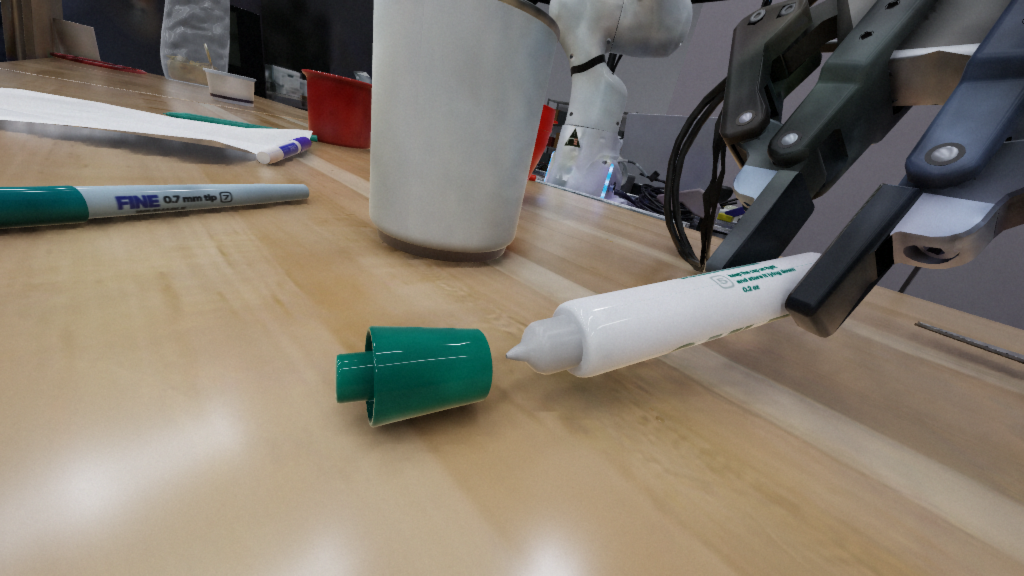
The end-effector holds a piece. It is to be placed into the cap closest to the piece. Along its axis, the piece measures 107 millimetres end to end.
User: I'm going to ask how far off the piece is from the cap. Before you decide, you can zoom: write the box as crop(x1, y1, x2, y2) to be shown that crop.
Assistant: crop(410, 210, 650, 450)
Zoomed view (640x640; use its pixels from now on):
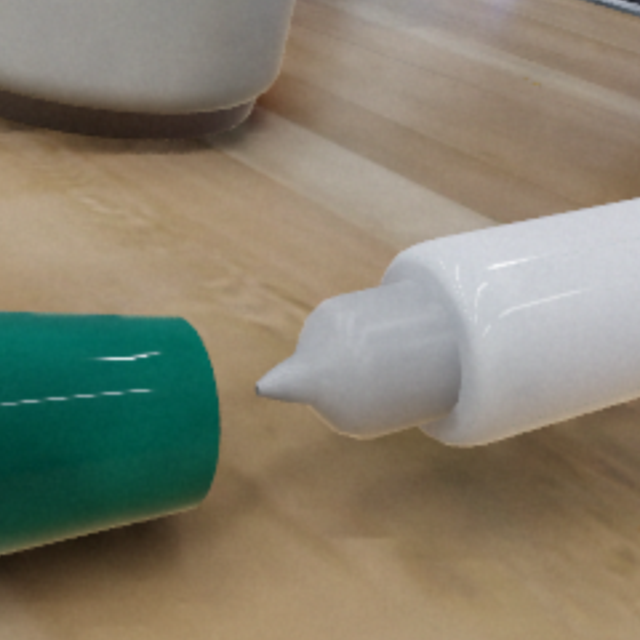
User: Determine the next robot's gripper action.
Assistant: Swing the piece's back end 8 deg toward the bottom of the picture and 7 deg to the far side, pivoting on its leading end. Move the piece 1 mm toward the bottom of the picture and 5 mm to the far side. Then push it straight in.
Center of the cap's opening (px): (182, 410)
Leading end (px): (257, 390)
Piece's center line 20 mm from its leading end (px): (470, 336)
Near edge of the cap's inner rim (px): (217, 407)
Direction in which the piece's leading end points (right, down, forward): [-0.91, 0.16, -0.38]
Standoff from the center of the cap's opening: 5 mm
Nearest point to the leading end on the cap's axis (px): (234, 405)
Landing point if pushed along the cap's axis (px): (204, 395)
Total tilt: 10 deg
